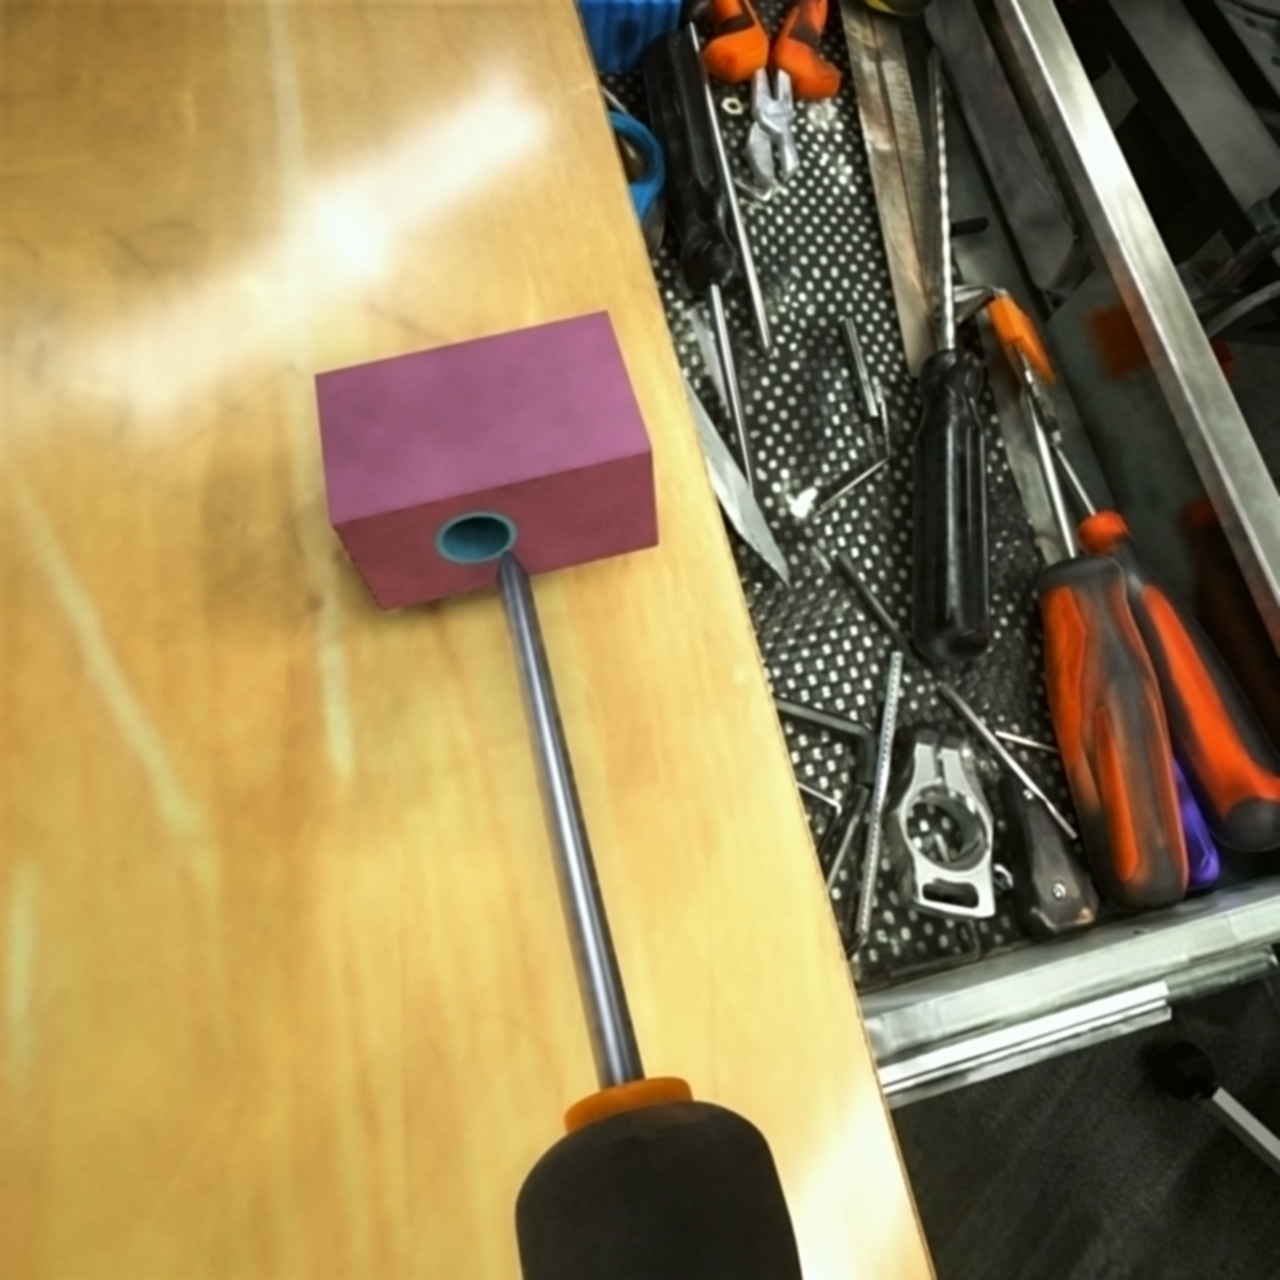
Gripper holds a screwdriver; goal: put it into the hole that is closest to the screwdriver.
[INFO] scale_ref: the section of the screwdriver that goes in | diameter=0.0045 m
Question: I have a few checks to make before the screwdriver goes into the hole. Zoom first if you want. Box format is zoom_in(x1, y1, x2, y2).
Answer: zoom_in(320, 430, 650, 760)
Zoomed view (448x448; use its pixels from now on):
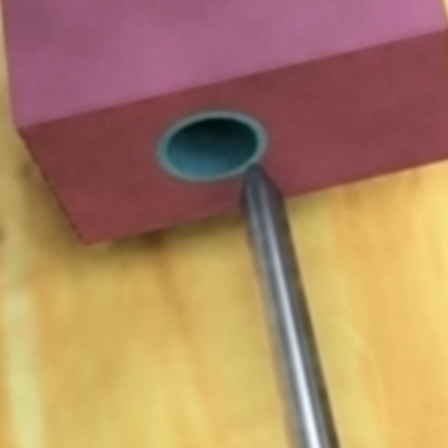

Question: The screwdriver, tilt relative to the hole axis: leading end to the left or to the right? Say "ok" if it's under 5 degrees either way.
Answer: ok

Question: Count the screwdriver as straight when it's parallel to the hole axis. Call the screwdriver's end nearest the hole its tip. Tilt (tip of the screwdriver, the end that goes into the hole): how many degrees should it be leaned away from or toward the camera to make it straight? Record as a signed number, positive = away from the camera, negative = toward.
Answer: -6.8°

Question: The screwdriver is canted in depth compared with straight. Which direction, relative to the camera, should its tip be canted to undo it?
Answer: Toward the camera

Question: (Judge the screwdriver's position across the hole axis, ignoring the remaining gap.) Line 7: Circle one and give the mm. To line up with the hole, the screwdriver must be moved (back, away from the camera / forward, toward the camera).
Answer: Back, away from the camera, 4 mm

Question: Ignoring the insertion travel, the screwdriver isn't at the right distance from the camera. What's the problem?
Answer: It's too close to the camera.

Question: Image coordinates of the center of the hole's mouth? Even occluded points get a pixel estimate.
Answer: (212, 147)

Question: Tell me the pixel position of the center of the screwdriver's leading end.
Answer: (254, 168)

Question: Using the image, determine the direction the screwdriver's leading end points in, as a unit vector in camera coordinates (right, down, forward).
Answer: [-0.24, -0.78, 0.58]

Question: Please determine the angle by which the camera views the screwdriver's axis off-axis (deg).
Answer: 47.5 degrees

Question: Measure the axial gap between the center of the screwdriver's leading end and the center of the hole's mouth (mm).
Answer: 6 mm

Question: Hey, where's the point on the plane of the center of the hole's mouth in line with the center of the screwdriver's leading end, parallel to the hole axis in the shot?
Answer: (243, 119)

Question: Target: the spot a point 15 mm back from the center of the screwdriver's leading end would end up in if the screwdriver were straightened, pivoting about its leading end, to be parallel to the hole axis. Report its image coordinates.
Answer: (281, 296)

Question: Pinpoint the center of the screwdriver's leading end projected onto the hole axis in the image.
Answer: (222, 195)
